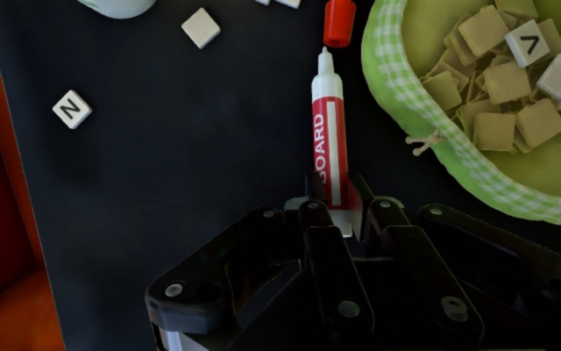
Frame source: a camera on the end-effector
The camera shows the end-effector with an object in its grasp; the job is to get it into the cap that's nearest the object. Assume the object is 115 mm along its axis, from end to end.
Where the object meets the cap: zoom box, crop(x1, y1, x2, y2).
crop(280, 0, 380, 100)
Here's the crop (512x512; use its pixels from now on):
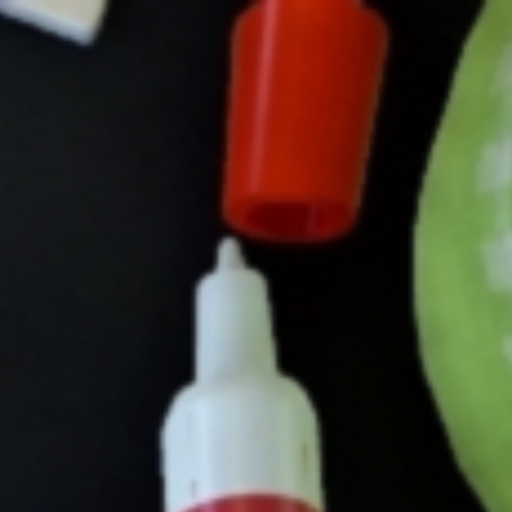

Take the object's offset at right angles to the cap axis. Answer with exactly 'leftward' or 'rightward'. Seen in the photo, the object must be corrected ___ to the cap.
rightward

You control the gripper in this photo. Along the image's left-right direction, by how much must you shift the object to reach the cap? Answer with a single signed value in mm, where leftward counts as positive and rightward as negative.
-6.9 mm

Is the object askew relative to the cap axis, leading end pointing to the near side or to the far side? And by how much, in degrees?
far side, 16 deg

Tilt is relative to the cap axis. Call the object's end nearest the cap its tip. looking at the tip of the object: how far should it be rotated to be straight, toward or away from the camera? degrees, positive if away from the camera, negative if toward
-16°

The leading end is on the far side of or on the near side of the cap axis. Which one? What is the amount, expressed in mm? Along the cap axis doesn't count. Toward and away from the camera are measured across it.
near side, 3.5 mm

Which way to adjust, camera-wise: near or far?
Far.

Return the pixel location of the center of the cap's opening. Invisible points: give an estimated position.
[289, 218]

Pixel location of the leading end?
[229, 242]

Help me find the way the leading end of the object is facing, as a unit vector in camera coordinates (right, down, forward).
[-0.01, -0.97, 0.24]

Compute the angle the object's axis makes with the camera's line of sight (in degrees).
54 deg

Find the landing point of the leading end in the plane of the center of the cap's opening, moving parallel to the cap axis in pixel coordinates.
[233, 203]

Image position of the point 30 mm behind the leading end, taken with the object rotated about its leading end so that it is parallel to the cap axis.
[200, 493]

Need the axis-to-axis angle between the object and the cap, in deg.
19 deg
